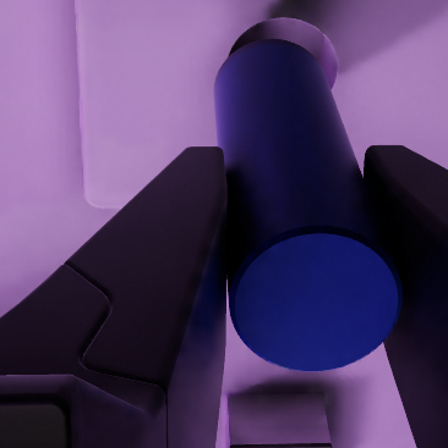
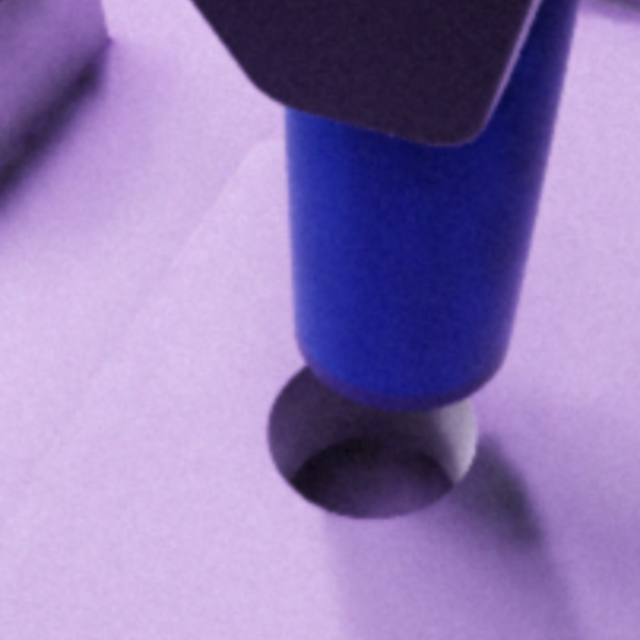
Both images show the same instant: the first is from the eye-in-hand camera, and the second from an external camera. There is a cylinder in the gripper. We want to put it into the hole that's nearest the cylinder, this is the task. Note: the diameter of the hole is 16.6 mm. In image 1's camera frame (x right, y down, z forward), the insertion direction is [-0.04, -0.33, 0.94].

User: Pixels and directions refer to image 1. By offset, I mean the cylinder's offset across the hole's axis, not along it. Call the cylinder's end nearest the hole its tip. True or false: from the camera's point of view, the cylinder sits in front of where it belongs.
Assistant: True
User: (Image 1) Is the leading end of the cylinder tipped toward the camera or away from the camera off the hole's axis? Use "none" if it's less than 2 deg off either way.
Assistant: none
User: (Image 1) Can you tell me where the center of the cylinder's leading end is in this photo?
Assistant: [270, 90]
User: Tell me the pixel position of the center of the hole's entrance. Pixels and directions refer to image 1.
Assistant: [281, 69]
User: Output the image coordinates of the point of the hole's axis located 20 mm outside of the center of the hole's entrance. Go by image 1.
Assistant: [296, 131]
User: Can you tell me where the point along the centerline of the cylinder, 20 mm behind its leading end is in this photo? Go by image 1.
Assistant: [282, 157]
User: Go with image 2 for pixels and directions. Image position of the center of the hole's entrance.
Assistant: [372, 427]
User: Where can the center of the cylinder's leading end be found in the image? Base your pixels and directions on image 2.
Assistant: [402, 327]
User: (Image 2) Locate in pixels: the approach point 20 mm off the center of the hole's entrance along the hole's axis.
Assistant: [373, 253]
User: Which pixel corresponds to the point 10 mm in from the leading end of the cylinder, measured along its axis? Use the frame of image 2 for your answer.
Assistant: [409, 231]
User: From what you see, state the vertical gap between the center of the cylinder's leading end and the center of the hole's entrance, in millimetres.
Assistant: 10
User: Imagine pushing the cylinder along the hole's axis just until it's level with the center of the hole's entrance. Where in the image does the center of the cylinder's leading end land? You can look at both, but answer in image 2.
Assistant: [398, 408]
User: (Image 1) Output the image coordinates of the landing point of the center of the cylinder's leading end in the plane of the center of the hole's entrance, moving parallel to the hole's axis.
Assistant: [264, 61]
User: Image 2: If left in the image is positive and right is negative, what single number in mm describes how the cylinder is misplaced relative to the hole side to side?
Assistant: -2 mm
